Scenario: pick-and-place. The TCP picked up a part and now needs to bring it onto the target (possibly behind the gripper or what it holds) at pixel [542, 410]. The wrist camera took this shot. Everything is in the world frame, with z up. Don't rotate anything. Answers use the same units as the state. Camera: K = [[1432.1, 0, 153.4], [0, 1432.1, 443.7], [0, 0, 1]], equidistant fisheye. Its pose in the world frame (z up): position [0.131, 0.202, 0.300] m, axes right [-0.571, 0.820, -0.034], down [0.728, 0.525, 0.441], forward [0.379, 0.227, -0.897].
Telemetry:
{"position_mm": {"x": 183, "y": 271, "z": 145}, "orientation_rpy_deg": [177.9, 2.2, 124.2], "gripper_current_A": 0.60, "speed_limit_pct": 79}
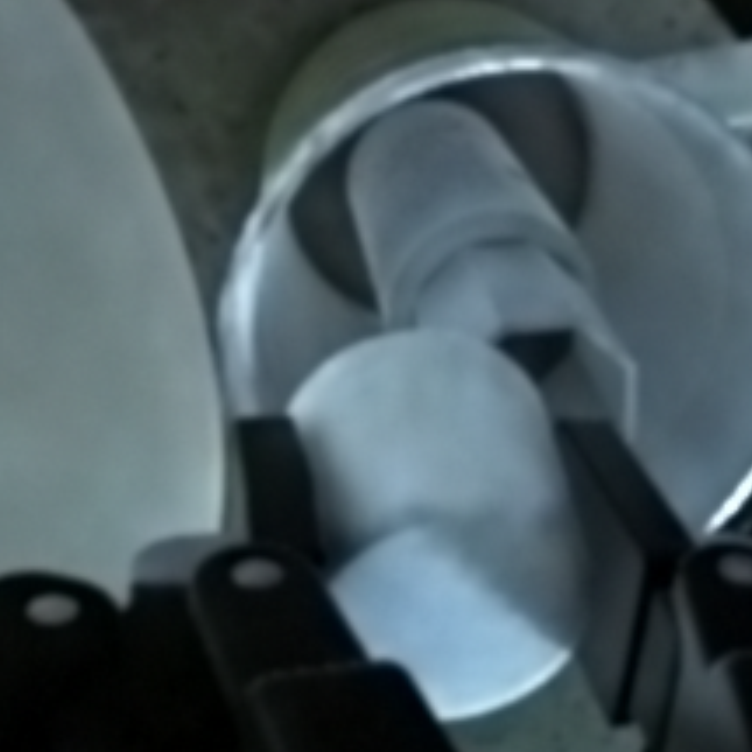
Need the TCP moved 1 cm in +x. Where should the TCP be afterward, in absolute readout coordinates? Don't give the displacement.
{"x": 193, "y": 271, "z": 145}
